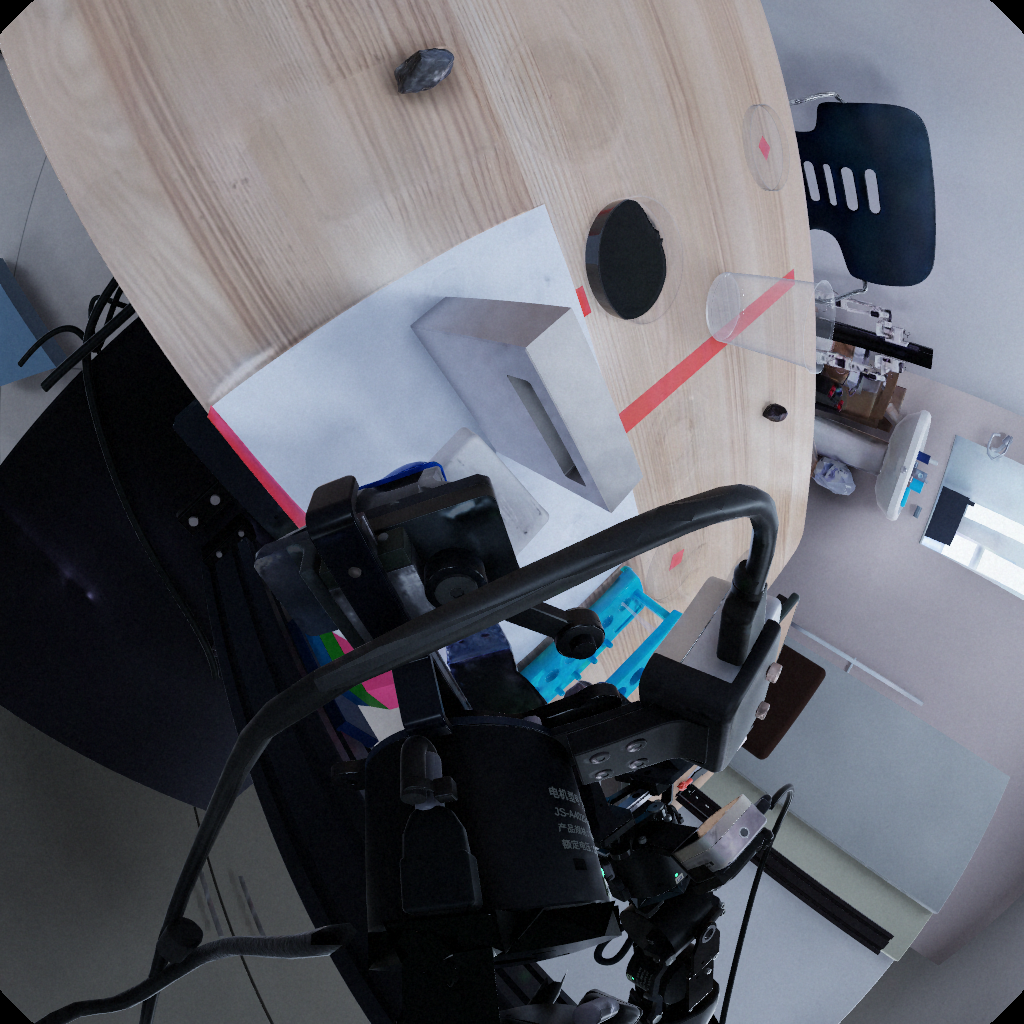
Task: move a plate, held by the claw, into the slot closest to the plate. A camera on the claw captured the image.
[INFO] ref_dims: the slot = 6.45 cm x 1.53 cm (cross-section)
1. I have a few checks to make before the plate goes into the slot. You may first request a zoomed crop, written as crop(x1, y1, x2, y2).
crop(440, 290, 710, 560)
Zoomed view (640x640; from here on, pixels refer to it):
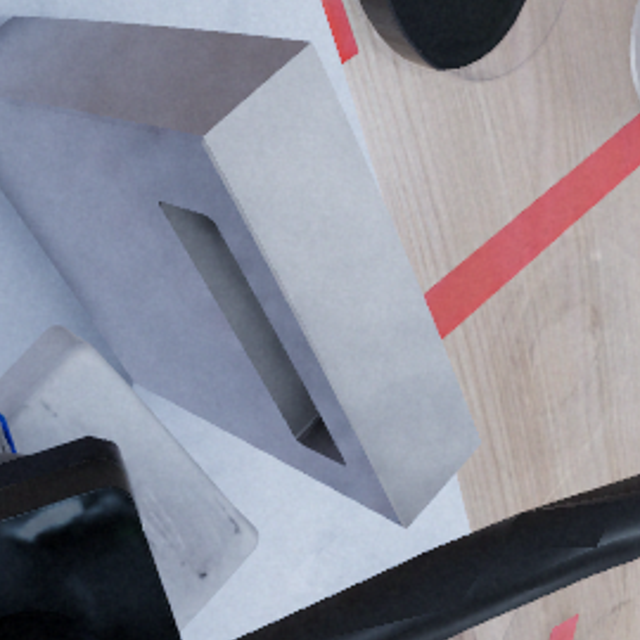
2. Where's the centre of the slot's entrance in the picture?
(260, 343)
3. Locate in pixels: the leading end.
(170, 434)
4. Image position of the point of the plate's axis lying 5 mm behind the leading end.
(151, 454)
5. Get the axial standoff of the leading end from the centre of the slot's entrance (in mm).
21.1
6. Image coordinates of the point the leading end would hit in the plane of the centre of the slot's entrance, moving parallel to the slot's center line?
(246, 357)
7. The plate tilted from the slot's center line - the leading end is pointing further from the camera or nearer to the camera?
Nearer
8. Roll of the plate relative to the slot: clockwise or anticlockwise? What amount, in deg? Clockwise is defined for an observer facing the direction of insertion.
4° anticlockwise
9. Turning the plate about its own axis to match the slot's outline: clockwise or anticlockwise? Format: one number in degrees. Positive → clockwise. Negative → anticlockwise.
4
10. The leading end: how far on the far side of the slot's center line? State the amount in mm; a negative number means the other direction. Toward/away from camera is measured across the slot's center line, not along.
11.4
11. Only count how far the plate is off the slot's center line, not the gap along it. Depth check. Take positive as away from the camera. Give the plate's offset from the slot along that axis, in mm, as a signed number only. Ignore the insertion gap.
+11.4
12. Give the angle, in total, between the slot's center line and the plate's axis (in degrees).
6
